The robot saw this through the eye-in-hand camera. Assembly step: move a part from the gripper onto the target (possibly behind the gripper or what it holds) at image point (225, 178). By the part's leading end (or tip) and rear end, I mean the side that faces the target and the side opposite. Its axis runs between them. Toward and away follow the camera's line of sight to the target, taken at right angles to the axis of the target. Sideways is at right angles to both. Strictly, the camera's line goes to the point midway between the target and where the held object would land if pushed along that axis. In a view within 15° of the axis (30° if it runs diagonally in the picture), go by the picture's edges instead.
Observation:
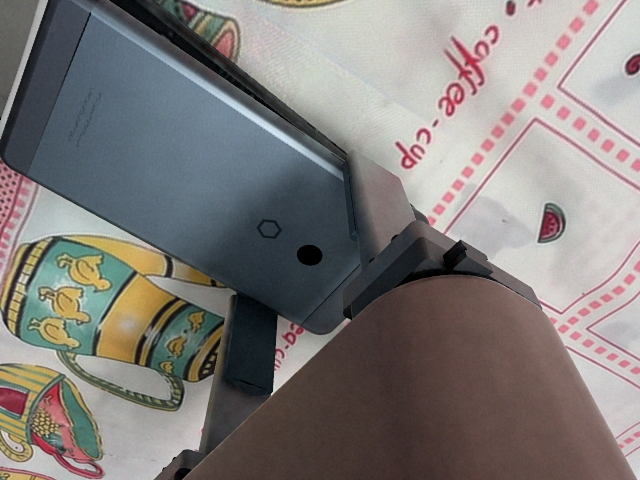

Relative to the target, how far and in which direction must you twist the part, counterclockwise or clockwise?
Twist it 3° clockwise.
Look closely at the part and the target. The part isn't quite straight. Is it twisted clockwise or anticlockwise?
anticlockwise
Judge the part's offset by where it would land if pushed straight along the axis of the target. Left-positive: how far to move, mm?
0.7 mm
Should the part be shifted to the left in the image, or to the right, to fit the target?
It should be shifted to the left.
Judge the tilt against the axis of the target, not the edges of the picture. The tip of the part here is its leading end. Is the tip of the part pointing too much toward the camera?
Yes
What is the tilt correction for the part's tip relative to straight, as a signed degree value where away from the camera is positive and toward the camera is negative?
+5°
